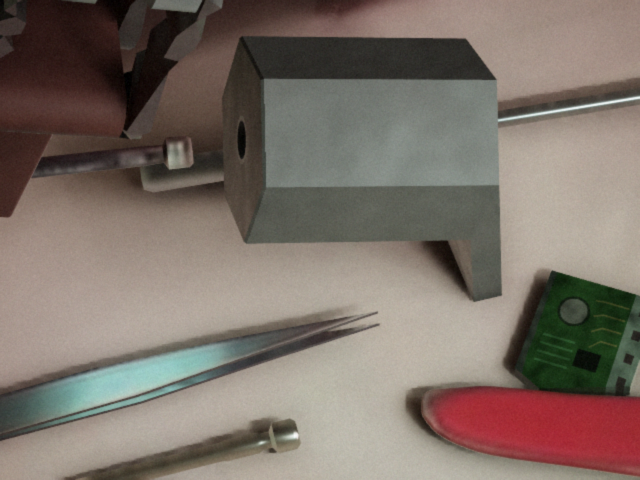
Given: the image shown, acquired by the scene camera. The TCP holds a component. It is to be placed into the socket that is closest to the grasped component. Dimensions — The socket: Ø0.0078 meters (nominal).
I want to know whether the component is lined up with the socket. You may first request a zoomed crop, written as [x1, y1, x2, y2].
[30, 40, 290, 300]
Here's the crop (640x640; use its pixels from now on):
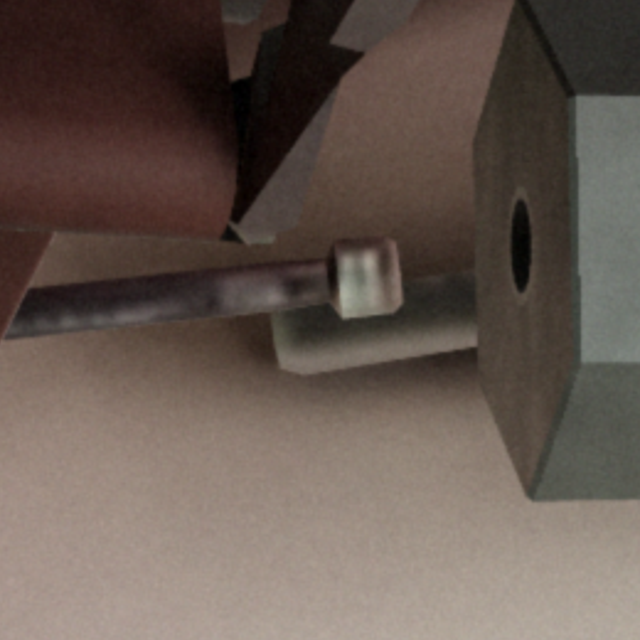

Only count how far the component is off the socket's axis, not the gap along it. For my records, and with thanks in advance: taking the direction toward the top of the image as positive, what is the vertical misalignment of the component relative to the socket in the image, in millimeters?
-2 mm

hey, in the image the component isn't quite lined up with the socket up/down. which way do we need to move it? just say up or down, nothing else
up

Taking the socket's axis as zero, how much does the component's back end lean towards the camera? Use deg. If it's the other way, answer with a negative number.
-9

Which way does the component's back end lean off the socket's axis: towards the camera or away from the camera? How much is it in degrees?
Away, 9°

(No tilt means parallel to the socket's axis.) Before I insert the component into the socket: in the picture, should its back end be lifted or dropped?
Lifted

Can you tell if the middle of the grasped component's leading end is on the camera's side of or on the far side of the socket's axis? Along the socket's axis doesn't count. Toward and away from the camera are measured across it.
Camera's side

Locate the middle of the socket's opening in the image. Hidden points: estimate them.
x=520, y=245

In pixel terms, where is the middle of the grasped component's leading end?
x=398, y=272

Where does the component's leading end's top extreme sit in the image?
x=394, y=233

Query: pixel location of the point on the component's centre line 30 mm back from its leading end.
x=28, y=313

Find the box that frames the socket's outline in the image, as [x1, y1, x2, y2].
[510, 198, 531, 293]

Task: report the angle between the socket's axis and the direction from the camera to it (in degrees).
77°

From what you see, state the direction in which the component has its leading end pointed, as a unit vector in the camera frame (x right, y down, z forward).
[0.99, -0.11, 0.09]

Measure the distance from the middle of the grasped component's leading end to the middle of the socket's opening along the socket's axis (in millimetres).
10 mm

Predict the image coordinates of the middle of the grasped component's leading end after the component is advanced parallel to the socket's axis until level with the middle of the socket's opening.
x=525, y=272

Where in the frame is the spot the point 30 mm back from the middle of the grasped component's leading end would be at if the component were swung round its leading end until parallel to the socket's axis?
x=27, y=274
